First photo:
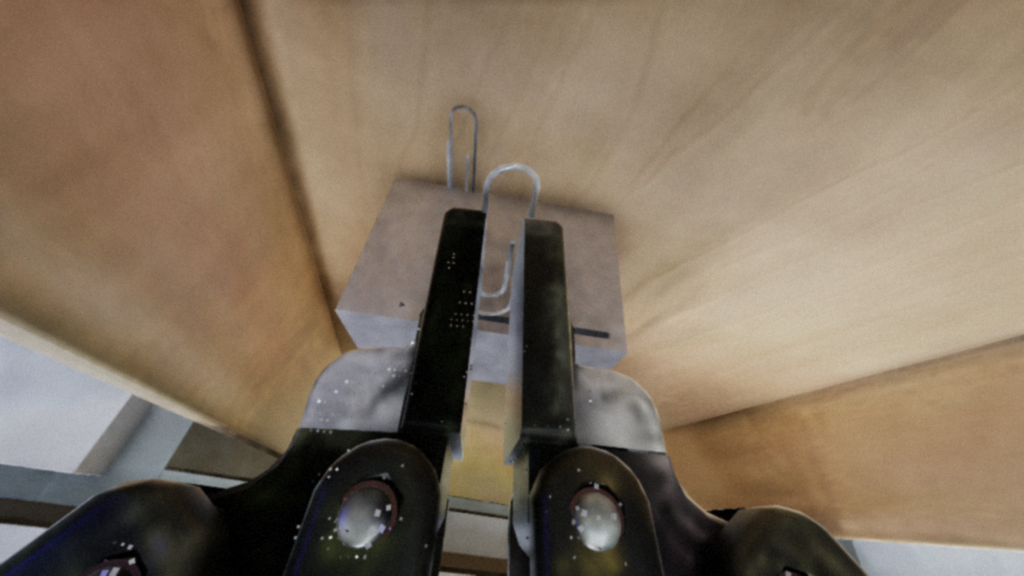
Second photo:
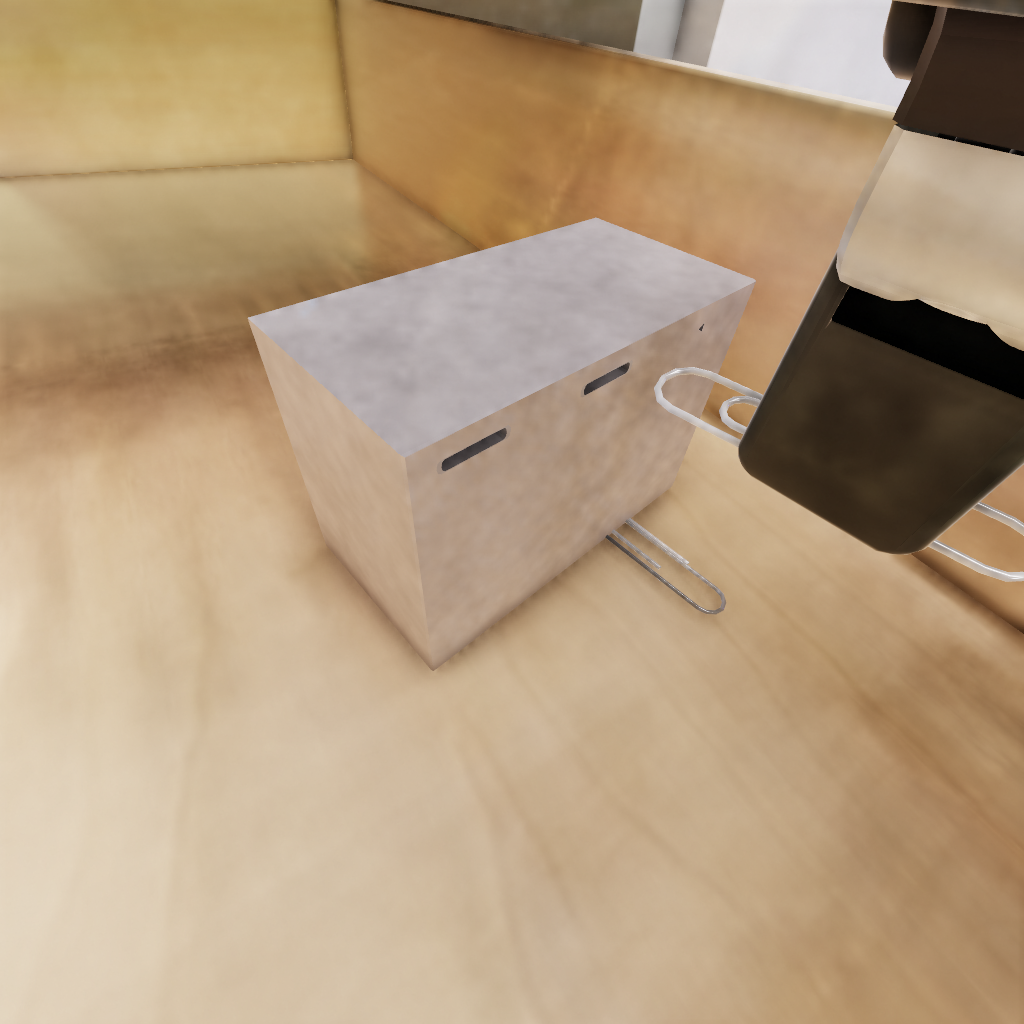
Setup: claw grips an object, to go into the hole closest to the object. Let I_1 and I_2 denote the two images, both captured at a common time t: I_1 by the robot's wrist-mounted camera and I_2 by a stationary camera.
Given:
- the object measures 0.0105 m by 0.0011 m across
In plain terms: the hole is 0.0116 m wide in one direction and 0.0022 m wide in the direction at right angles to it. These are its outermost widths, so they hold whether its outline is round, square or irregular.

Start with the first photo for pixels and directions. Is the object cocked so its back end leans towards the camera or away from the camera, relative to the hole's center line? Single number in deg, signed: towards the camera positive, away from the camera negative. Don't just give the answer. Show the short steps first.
Leading end at (491, 315)
30 mm back along its center line: (500, 245)
If it were straight, that would be at (502, 240)
The difference has a component of 4.8 px towards the camera
At about 3.86 px/mm, that's 4.8 / 3.86 = 1.2 mm
Its back end leans asin(1.2 / 30) = 2° that way, so its leading end points away from the camera
So: 2

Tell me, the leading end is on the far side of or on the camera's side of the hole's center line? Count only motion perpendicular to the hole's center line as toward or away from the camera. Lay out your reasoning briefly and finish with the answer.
The first photo: leading end at (491, 315), hole at (497, 319)
The second photo: leading end at (660, 376), hole at (607, 378)
Let g be the gap along the axis, d the offset away from the first photo's camera, and s the offset to the right in the first photo
s ≈ -1.9 mm
In the first photo it looks 0.7 mm out along the axis: 0.48 g + 0.88 d + 0.02 s = 0.7
In the second photo it looks 6.9 mm out along the axis: 0.89 g + 0.26 d - 0.38 s = 6.9
Solving: g = 8.0 mm, d = -3.5 mm
So: Camera's side

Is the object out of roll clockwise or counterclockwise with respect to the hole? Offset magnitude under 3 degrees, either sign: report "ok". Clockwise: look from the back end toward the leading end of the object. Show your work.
Across its leading end, its midline runs from (478, 315) to (503, 314)
Matched to the hole, that would run from (478, 313) to (503, 316)
So it's rolled about 12° counterclockwise
So: Counterclockwise

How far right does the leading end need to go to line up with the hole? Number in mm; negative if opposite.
1.9

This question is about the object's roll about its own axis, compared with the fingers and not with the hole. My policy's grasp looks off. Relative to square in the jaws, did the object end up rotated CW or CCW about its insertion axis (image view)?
CCW

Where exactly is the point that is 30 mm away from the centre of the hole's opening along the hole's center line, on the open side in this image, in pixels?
(509, 254)

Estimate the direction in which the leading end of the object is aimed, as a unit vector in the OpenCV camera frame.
[-0.11, 0.52, 0.85]

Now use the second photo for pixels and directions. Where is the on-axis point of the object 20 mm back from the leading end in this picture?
(785, 437)

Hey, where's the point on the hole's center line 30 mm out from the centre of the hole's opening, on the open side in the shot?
(776, 476)

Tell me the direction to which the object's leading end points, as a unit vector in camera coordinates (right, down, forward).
[-0.69, -0.54, 0.49]

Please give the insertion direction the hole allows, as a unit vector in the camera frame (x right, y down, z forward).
[-0.68, -0.57, 0.47]

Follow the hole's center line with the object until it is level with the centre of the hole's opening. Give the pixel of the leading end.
(619, 354)

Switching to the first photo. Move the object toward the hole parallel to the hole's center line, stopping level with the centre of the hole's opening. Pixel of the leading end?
(488, 328)

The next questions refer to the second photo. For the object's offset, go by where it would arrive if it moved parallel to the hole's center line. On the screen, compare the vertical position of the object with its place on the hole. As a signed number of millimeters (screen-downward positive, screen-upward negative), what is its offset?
-4.1 mm

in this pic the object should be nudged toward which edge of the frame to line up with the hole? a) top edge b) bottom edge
b
